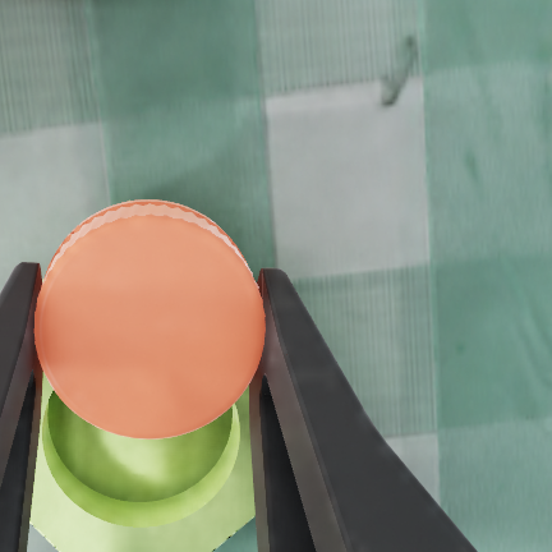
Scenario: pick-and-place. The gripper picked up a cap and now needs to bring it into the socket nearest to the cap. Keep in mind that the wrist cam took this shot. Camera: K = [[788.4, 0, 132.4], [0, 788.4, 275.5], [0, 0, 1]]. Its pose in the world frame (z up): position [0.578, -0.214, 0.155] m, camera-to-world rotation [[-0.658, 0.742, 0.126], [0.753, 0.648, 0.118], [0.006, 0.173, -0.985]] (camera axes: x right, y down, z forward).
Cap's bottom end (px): [147, 304]
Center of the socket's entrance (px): [141, 435]
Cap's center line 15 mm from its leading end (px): [149, 329]
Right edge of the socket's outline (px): [239, 428]
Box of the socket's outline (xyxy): [42, 339, 239, 527]
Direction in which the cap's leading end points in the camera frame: [0.00, -0.19, 0.98]
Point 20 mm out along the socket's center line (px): [143, 484]
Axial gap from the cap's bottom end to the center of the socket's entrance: 10.6 mm
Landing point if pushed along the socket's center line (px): [146, 291]
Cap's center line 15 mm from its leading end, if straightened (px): [150, 327]

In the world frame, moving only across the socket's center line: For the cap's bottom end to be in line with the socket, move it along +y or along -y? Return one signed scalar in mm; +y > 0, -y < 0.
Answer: +16.3

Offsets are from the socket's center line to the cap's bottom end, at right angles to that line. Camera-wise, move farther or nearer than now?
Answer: Farther

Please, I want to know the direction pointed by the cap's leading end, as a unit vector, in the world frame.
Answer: [-0.02, -0.01, -1.00]

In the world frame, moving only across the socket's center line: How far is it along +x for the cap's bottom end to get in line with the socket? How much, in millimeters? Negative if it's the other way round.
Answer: +19.8

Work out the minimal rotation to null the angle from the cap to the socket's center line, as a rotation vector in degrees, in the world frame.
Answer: [0, -1, 0]

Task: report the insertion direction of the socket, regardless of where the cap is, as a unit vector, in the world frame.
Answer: [0.00, 0.00, -1.00]
